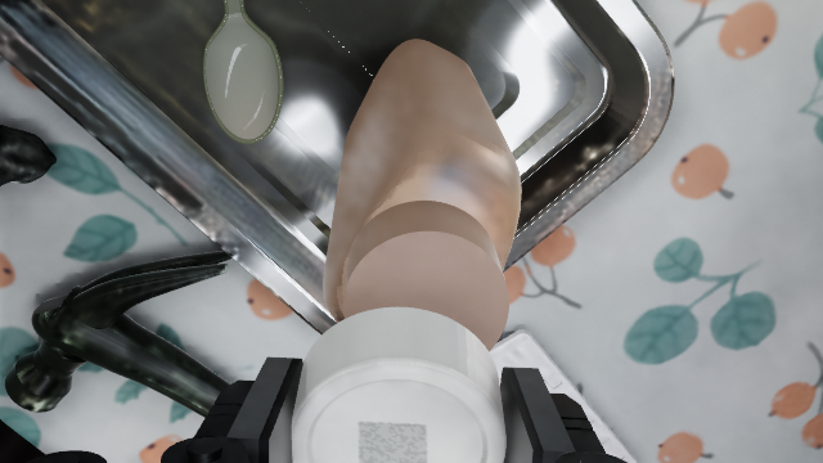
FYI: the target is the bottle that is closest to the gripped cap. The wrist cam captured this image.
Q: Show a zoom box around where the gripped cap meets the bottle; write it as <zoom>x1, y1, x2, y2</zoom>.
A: <zoom>190, 53, 600, 463</zoom>
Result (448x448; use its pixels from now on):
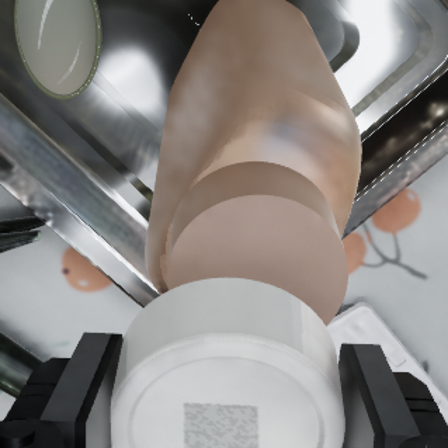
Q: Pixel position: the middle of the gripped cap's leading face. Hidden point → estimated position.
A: [227, 368]
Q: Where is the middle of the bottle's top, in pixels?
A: [258, 278]
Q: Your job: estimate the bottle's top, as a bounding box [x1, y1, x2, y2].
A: [167, 195, 348, 355]
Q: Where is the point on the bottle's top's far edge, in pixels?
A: [262, 356]
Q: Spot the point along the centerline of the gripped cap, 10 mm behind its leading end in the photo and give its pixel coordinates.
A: [226, 404]
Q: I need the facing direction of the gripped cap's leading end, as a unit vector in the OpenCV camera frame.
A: [0.00, -0.45, 0.89]
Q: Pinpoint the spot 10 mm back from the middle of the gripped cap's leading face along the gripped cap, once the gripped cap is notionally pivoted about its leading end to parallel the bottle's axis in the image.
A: [228, 401]
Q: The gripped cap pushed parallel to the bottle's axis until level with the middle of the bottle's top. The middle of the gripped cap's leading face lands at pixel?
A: [226, 322]
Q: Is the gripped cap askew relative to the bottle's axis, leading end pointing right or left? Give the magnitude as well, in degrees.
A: right, 2°
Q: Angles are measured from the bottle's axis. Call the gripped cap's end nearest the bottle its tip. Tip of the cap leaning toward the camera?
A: Yes
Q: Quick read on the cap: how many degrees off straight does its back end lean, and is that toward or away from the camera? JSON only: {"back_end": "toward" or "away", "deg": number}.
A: {"back_end": "away", "deg": 4}
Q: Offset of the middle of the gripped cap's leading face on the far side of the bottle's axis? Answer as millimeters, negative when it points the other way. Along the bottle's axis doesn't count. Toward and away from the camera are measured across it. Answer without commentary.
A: 10
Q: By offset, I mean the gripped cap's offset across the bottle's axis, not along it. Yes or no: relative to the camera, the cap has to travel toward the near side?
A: Yes
